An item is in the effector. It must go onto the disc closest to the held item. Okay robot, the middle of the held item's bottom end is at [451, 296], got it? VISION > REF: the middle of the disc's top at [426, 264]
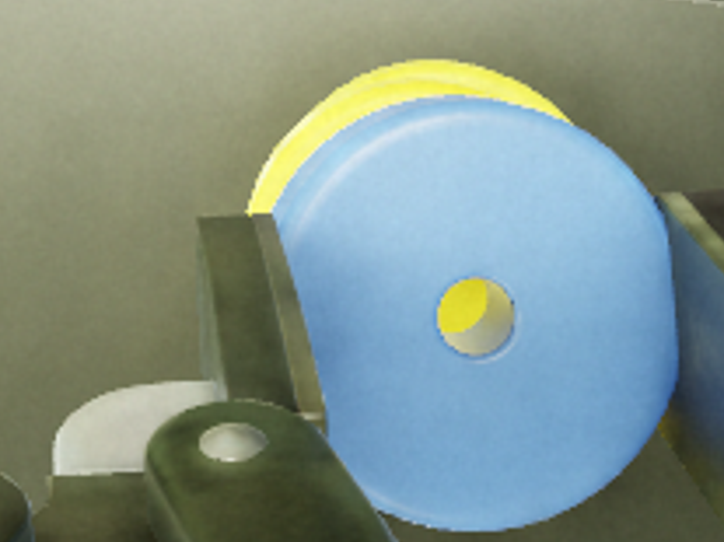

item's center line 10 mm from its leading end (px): [475, 315]
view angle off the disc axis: 10°
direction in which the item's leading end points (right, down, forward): [-0.04, 0.03, 1.00]
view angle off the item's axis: 14°
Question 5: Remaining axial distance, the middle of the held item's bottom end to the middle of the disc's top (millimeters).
Unclear from nearly end-on: about 12 to 32 mm. A side view would help.
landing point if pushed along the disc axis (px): [429, 264]
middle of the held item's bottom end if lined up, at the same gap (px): [447, 297]
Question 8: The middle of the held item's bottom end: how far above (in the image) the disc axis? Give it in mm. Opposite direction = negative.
0.1
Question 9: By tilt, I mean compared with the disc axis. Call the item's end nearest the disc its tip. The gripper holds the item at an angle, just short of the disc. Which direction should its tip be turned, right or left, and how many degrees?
Right, 5 degrees
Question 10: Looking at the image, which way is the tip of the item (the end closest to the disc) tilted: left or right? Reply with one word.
left
